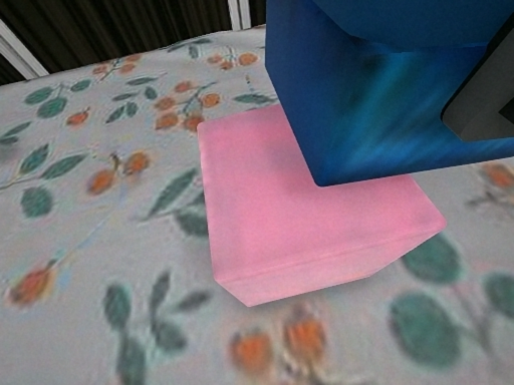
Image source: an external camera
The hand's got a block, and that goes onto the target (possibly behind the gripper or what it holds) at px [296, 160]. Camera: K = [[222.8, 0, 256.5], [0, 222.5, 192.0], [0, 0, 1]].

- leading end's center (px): (370, 104)
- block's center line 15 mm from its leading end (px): (392, 58)
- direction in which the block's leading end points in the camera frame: [-0.01, 0.57, 0.82]
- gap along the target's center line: 11.0 mm
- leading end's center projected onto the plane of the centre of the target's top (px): (361, 128)
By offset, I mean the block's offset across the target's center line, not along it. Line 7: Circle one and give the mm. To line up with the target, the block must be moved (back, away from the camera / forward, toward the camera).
Forward, toward the camera, 22.4 mm
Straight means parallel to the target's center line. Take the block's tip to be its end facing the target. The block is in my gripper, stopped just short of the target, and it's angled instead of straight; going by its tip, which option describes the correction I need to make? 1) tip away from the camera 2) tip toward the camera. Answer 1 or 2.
1
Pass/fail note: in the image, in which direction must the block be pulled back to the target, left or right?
Left
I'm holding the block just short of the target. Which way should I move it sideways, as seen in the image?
Left.
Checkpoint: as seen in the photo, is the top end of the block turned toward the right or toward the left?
right
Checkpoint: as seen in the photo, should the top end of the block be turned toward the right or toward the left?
left
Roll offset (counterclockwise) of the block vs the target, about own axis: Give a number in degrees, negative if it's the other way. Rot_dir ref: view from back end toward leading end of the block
-1
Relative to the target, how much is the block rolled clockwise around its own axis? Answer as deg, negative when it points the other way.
1
